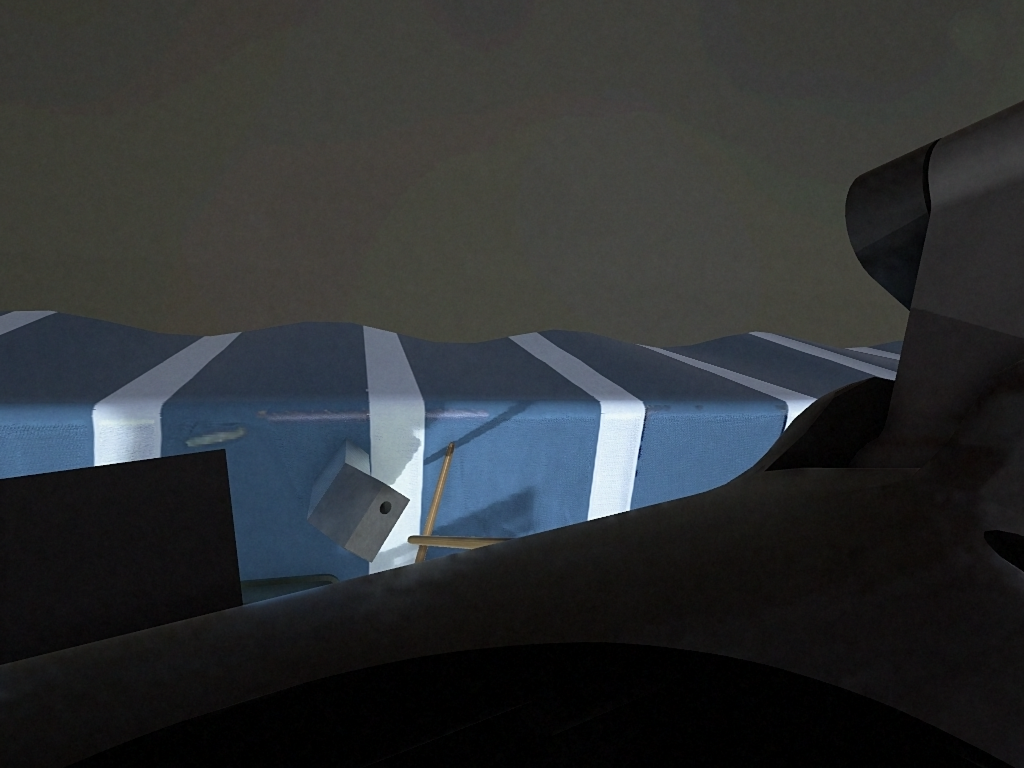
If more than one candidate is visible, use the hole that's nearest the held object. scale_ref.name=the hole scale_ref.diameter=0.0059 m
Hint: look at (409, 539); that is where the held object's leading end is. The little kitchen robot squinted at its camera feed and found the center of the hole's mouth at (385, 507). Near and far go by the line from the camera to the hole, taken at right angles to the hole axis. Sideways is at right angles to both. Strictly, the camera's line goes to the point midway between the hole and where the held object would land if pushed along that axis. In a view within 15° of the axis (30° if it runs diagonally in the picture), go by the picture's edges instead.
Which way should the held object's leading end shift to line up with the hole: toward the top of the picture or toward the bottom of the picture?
up
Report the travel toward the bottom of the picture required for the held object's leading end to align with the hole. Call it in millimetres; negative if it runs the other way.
-6.2
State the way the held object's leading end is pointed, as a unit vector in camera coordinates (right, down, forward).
[-0.70, 0.15, 0.70]
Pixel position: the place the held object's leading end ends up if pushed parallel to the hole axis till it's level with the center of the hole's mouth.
(397, 531)
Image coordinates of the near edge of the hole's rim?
(380, 504)
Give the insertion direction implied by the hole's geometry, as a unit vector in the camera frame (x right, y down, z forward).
[-0.66, -0.14, 0.74]
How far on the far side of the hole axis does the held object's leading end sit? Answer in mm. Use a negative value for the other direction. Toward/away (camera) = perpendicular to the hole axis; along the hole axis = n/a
12.6
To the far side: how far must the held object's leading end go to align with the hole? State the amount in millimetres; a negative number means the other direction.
-12.6
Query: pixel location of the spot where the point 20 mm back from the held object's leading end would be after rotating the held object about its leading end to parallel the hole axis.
(435, 555)
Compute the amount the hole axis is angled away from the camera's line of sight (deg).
36
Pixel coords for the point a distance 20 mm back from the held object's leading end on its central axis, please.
(437, 541)
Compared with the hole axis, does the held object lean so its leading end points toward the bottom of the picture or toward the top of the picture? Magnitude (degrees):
16 degrees down
